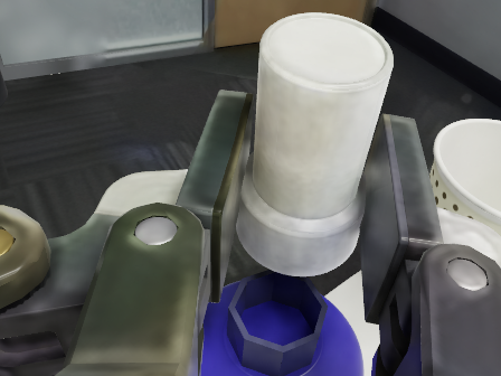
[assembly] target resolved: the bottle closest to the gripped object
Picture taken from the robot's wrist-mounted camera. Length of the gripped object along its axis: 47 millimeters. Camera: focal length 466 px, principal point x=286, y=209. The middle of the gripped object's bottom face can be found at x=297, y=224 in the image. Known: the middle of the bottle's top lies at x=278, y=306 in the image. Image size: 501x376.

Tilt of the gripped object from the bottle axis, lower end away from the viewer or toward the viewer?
away
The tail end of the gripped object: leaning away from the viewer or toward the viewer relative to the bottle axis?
toward
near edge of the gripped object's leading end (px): x=287, y=276
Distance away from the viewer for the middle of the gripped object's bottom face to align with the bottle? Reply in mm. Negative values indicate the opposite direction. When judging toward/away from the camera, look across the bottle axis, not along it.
-14.3
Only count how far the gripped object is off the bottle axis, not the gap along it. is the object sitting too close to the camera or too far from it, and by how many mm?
too far from the camera, 14.3 mm
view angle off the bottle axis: 36 degrees
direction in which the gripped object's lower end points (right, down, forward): [-0.09, 0.62, 0.78]
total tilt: 8 degrees
